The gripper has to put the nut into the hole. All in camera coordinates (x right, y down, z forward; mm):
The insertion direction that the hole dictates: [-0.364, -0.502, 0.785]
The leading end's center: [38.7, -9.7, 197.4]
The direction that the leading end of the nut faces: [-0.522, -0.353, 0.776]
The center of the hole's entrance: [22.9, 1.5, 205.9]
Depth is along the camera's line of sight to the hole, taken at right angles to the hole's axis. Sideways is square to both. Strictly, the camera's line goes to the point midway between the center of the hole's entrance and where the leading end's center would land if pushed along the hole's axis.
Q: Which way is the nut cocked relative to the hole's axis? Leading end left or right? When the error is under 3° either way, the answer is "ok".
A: left
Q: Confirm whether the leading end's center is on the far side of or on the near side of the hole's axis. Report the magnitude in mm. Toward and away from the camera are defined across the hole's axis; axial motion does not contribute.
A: near side, 1 mm
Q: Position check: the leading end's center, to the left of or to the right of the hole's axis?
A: right
